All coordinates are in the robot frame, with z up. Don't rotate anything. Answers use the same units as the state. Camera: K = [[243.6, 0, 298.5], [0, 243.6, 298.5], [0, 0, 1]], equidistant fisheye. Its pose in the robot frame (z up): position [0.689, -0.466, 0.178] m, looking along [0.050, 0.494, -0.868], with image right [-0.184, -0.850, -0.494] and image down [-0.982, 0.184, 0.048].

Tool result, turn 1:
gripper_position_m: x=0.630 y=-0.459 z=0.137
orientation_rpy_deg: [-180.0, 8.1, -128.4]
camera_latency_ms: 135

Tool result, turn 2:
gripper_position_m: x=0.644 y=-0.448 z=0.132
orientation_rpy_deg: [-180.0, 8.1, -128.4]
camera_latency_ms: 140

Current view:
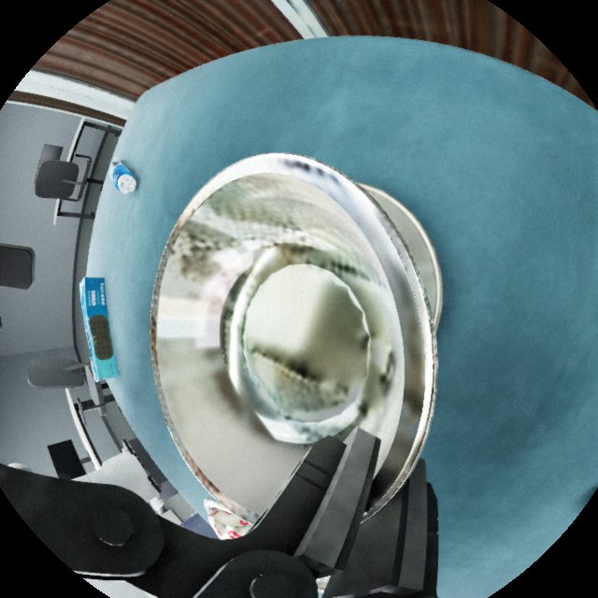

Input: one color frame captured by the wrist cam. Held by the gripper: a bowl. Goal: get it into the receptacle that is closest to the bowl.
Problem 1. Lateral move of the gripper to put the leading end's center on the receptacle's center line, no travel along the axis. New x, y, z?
x=0.667 y=-0.448 z=0.132
